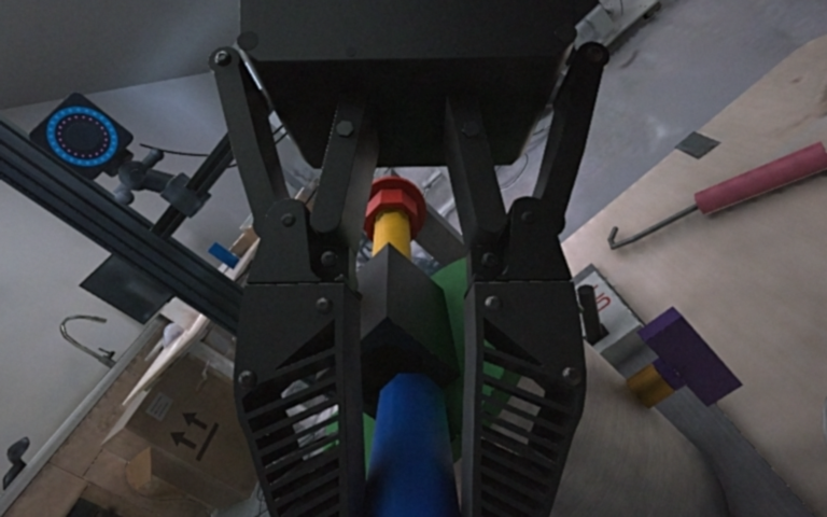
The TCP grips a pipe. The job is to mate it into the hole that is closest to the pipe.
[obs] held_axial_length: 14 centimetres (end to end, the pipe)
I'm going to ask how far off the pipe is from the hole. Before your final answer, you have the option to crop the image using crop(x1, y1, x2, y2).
crop(270, 247, 540, 517)
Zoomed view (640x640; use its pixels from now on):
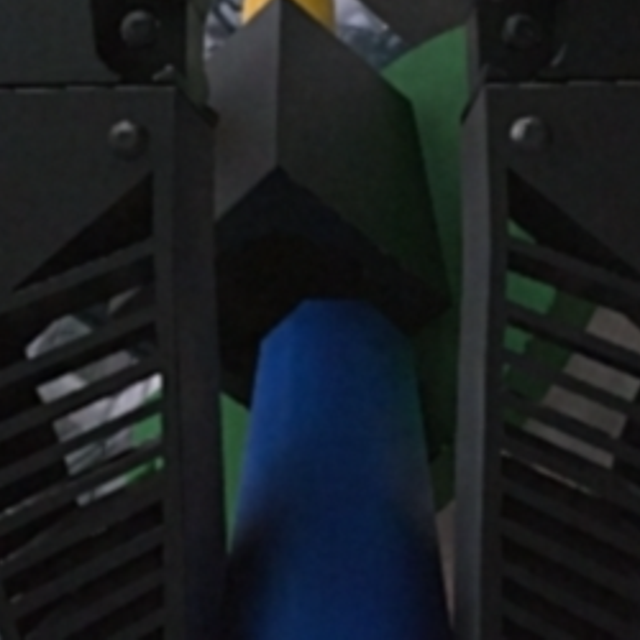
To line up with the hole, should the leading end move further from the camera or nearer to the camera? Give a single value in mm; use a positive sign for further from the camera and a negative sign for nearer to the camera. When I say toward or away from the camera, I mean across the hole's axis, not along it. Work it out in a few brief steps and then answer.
Leading end at (336, 364), hole at (281, 311)
Gap along the axis ≈ 7.1 mm
Pushed straight in, it lands at (334, 332)
Its miss has a component of 22.4 px further from the camera
Scale that way ≈ 5.02 px/mm
Offset = 22.4 / 5.02 = 4.5 mm
Final answer: -4.5
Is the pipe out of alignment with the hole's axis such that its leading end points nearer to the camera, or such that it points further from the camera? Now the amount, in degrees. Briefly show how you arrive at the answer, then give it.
If it were straight, the pipe would be seen about 43° from end-on
It's seen about 27° from end-on
Its back end leans 43 - 27 = 16° nearer to the camera, so its leading end points further from the camera
Final answer: further, 16 deg
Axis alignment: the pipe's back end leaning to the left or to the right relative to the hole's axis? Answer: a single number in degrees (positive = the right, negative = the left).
-2
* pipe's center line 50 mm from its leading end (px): (335, 590)
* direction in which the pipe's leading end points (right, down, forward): [0.00, -0.16, 0.99]
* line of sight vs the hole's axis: 40 deg
